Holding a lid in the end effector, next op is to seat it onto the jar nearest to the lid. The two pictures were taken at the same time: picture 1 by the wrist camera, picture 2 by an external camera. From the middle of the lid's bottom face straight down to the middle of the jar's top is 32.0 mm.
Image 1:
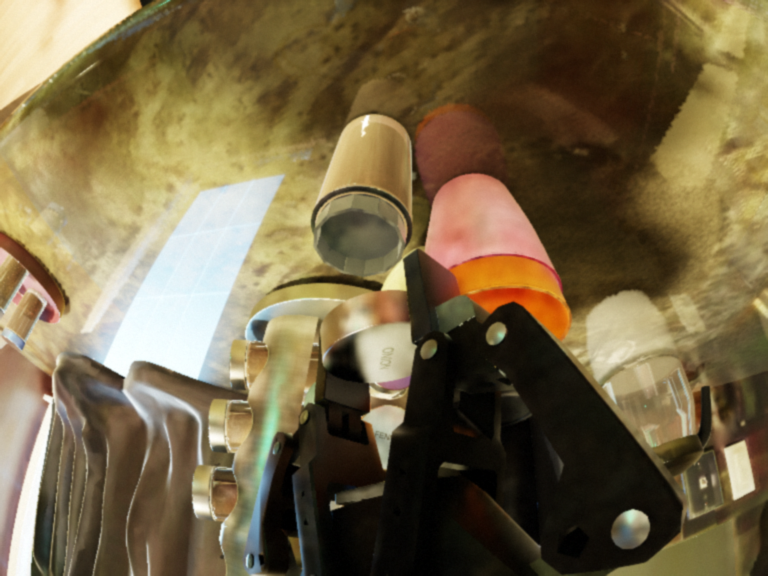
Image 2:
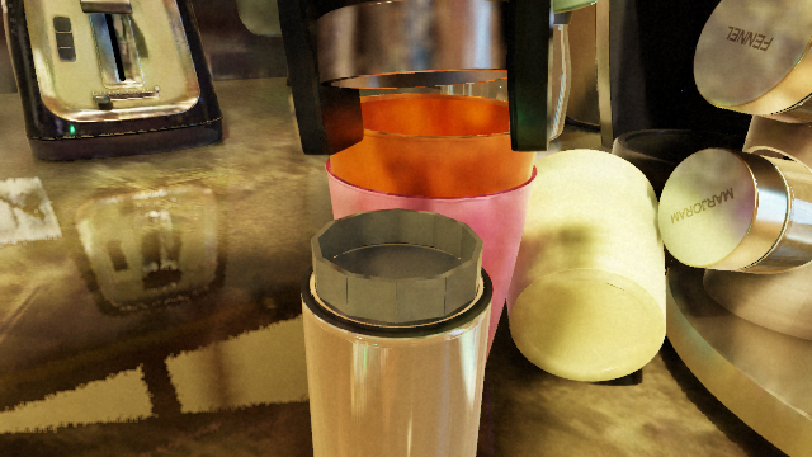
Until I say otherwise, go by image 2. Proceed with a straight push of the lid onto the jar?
Not yet. Tilt the lid's rear end 4.0° right and 11.8° closer to the camera, pivoting on its leading end. Shift the lid 4.3 mm left and 14.1 mm closer to the camera. Then guide it straight on.
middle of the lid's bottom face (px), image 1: (380, 327)
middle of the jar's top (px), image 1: (358, 245)
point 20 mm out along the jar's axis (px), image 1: (352, 282)
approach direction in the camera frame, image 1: [0.06, -0.76, 0.64]
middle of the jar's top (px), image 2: (397, 239)
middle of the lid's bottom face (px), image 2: (420, 80)
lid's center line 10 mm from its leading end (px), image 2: (418, 32)
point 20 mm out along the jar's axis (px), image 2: (398, 150)
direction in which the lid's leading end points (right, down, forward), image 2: [0.05, 0.98, 0.21]
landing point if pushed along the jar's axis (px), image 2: (416, 215)
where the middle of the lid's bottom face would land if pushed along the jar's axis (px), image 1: (385, 263)

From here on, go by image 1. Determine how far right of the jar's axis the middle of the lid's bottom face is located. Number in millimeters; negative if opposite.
11.8

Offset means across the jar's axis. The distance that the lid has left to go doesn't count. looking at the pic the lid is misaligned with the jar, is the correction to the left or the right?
to the left
